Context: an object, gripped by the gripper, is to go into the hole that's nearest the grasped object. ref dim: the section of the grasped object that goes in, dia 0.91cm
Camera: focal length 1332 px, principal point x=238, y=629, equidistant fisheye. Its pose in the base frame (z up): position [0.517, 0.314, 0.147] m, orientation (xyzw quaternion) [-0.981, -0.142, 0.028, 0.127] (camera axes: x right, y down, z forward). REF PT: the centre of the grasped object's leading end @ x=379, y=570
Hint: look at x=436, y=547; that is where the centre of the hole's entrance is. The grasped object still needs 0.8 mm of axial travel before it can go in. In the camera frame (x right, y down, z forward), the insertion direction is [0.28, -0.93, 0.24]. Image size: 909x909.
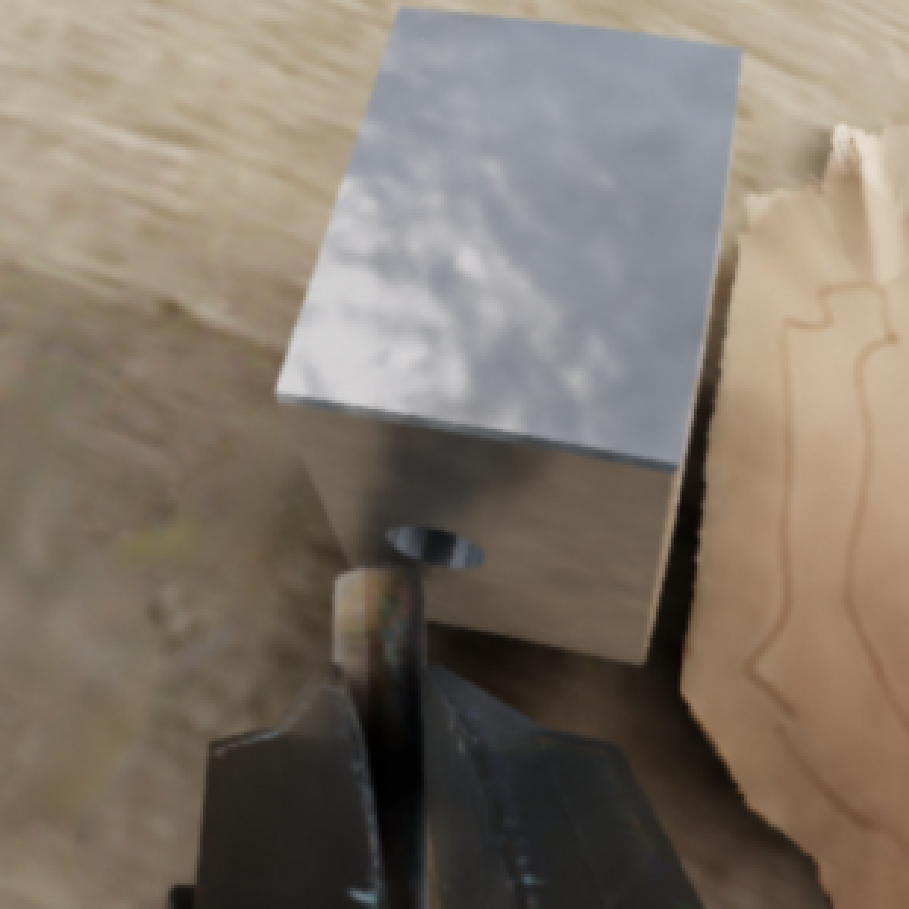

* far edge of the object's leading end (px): x=376, y=583
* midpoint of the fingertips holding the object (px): x=376, y=683
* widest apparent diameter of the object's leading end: 86 px
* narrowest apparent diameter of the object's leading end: 26 px
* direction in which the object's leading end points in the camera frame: [0.02, -0.97, 0.26]
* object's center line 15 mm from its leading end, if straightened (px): x=340, y=708
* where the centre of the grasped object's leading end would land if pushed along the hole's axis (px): x=381, y=563
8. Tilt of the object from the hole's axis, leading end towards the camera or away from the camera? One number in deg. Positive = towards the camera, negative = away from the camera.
0
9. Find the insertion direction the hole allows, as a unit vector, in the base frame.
[0.00, 1.00, 0.00]
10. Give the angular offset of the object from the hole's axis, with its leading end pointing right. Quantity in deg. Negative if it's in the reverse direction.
-15
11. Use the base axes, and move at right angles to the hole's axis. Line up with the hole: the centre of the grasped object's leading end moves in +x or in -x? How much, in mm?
5 mm +x
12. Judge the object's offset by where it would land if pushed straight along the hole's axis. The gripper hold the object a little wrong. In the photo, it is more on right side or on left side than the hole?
Left side
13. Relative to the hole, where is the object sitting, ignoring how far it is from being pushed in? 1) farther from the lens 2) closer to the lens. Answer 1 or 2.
1
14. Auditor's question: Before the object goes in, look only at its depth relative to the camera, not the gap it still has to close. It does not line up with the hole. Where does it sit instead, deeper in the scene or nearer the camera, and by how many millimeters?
Deeper in the scene, 9 mm
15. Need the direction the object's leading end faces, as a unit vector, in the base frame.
[-0.27, 0.96, 0.00]
